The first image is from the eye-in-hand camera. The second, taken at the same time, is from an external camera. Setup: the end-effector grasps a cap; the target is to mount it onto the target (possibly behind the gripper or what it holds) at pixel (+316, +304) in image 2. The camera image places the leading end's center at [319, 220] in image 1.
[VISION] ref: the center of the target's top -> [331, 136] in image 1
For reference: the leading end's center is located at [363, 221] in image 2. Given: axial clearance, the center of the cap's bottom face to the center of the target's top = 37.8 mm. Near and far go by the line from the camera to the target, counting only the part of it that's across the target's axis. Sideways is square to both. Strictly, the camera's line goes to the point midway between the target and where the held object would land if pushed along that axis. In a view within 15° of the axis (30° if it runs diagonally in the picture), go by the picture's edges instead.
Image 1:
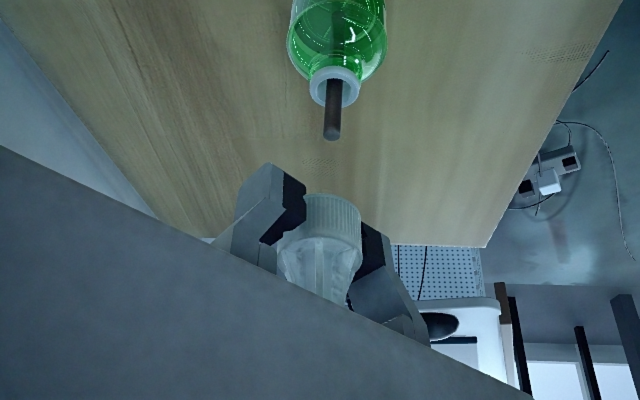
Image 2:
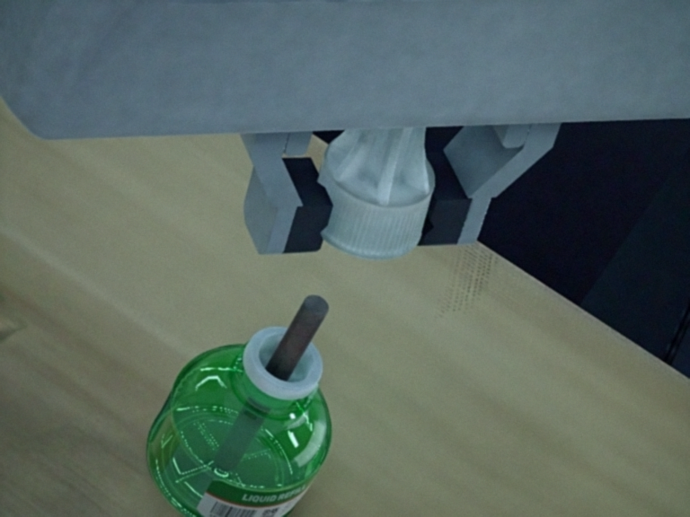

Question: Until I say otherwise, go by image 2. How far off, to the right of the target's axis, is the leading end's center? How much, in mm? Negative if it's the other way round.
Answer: -0.4
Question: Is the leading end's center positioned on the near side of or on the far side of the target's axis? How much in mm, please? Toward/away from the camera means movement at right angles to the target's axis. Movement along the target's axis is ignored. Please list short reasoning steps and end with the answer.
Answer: Image 2: leading end at [363, 221], target at [316, 304]
Image 1: leading end at [319, 220], target at [331, 136]
Let g be the gap along the axis, d the offset away from image 2's camera, and s the offset to the right in image 2
s ≈ -0.4 mm
In image 2 it looks 23.4 mm out along the axis: 0.67 g + 0.74 d = 23.4
In image 1 it looks -2.6 mm across the axis (right is positive): 0.99 d + 0.16 s = -2.6
Solving: g = 37.8 mm, d = -2.6 mm
So: 2.6 mm to the near side
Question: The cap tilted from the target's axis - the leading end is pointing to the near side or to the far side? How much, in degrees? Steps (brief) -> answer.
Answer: If it were straight, the cap would be seen about 44° from end-on
It's seen about 50° from end-on
Its tail end leans 50 - 44 = 6° to the far side, so its leading end points to the near side
So: 6° to the near side
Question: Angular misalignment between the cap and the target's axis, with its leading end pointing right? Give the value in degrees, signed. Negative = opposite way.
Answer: 10
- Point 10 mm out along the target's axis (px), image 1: [330, 156]
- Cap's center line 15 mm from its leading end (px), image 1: [319, 255]
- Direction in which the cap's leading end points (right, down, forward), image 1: [-0.01, -0.74, 0.67]
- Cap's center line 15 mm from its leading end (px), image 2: [377, 175]
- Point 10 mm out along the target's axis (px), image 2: [330, 281]
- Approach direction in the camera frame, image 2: [-0.34, 0.59, 0.73]
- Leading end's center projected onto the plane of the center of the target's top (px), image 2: [311, 310]
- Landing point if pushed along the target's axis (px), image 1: [324, 135]
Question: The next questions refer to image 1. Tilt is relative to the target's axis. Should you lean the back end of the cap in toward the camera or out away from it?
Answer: away
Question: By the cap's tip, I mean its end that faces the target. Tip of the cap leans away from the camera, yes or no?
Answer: Yes
